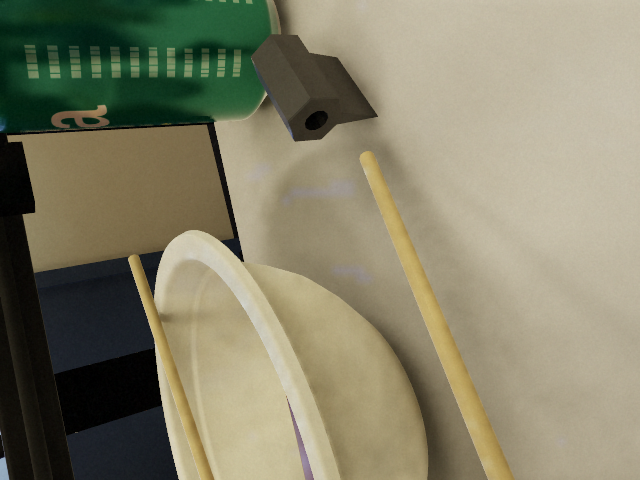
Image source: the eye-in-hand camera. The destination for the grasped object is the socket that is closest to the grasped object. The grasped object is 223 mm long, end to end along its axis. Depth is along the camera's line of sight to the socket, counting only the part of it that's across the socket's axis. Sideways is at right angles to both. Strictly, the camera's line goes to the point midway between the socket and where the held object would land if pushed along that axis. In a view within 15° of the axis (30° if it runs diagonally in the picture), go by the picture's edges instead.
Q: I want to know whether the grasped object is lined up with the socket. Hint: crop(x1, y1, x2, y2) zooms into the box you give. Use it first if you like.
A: crop(280, 90, 460, 270)
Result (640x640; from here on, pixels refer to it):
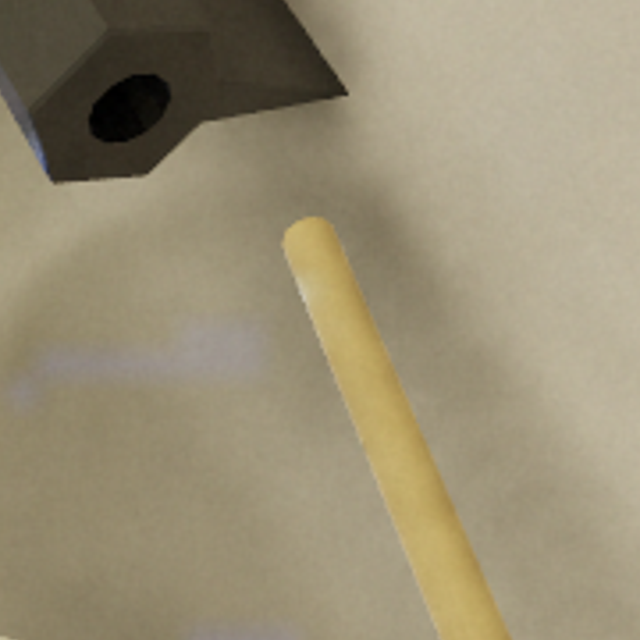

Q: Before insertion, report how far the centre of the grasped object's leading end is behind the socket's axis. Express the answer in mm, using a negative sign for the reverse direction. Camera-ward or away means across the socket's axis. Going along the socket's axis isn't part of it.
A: 6

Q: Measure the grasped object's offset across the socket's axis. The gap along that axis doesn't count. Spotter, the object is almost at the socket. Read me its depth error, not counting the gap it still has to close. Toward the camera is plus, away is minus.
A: -6 mm

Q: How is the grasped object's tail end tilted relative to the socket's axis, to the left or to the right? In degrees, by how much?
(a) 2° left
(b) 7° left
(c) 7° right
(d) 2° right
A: b

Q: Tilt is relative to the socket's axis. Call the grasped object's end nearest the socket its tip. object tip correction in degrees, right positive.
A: -7

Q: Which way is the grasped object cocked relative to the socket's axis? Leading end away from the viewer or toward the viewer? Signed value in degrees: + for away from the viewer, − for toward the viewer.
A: 15

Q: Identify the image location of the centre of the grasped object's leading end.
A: [307, 235]

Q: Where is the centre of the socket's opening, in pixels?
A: [129, 109]

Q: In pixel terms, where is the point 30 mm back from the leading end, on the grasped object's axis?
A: [414, 491]

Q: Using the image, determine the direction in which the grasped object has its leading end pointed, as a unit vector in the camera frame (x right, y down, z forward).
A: [-0.21, -0.73, 0.65]

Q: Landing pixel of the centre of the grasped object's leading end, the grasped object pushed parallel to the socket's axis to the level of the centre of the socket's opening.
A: [219, 100]

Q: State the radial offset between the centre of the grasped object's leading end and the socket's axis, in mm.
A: 9 mm

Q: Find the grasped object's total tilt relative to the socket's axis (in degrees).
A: 17°
